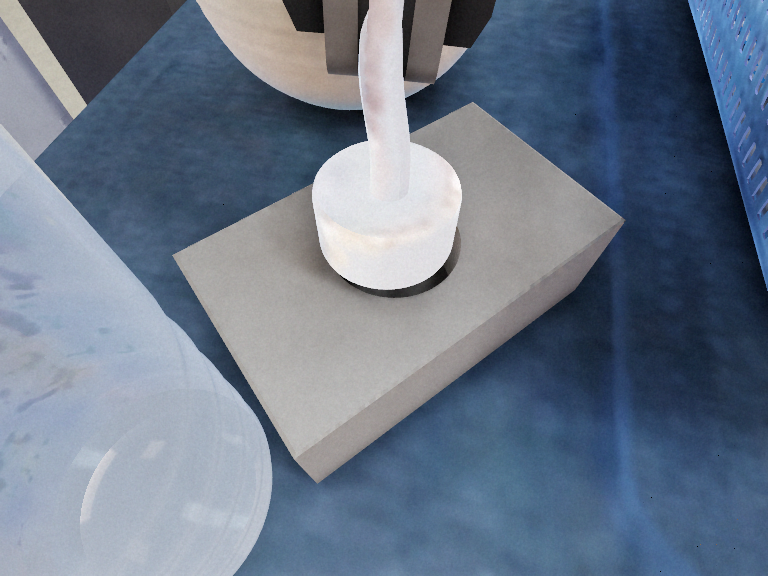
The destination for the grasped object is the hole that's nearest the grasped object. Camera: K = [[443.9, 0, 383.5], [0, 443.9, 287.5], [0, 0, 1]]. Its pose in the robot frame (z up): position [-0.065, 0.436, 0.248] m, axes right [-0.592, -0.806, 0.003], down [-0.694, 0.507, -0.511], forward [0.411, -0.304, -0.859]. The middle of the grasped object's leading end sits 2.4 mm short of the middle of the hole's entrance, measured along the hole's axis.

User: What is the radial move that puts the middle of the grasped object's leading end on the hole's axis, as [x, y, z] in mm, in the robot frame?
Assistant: [0.2, -2.5, 0.0]
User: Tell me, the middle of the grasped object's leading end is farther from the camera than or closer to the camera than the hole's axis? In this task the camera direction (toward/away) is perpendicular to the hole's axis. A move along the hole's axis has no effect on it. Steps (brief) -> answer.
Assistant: Bottom at (386, 238), hole at (393, 239)
Gap along the axis ≈ 2.4 mm
Pushed straight in, it lands at (386, 245)
Its miss has a component of 5.6 px closer to the camera
Scale that way ≈ 3.35 px/mm
Offset = 5.6 / 3.35 = 1.7 mm
Answer: closer
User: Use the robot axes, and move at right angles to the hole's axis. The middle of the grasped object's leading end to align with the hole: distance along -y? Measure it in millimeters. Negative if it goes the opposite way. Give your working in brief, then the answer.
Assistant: Move right ≈ 1.9 mm, along [-0.61, -0.79, 0.00]
Move farther from the camera ≈ 1.7 mm, along [0.79, -0.61, 0.00]
y: 1.9 × -0.79 + 1.7 × -0.61 = -2.5 mm
Answer: 2.5
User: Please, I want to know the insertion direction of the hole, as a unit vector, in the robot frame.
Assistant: [0.00, 0.00, -1.00]
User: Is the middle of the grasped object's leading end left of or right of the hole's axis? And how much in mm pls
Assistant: 1.9 mm left
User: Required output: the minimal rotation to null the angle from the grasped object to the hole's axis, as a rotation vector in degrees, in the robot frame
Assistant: [-3, -3, 0]
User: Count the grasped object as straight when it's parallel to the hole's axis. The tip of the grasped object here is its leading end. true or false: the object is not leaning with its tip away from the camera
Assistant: true
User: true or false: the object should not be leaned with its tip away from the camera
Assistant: false
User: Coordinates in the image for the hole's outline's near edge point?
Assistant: (392, 297)
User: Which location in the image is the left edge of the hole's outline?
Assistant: (326, 238)
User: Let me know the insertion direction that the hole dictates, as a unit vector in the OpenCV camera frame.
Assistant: [0.00, 0.51, 0.86]
